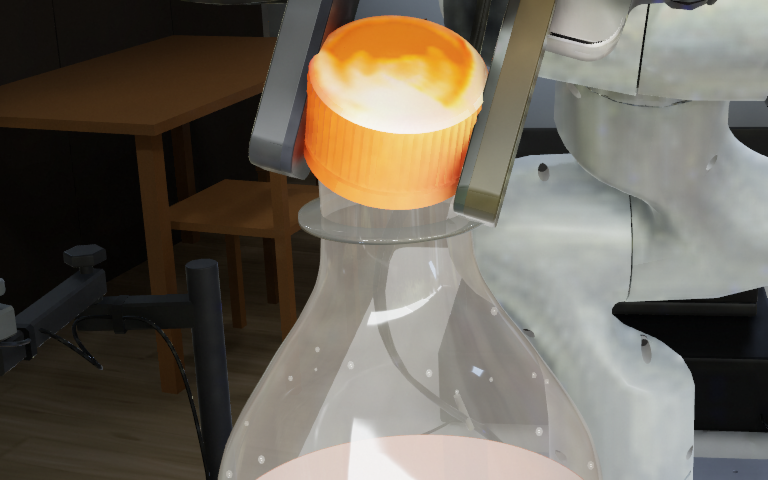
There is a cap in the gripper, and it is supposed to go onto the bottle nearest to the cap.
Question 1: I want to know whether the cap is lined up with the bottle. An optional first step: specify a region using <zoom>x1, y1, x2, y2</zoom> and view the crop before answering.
<zoom>150, 0, 520, 370</zoom>
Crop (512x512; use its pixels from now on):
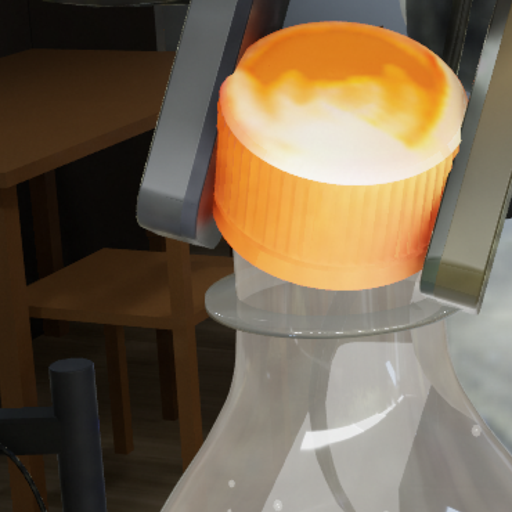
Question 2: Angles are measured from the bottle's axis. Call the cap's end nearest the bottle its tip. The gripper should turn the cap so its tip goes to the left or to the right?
So the tip goes to the right.
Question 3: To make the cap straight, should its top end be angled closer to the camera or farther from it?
It should be angled farther from the camera.
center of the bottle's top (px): x=339, y=285
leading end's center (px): x=333, y=202
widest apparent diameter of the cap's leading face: 245 px
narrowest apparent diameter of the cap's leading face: 166 px
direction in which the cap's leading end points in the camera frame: [-0.08, 0.68, 0.73]
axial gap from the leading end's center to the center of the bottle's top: 10.4 mm
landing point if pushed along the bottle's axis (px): x=337, y=285
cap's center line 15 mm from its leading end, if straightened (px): x=328, y=78
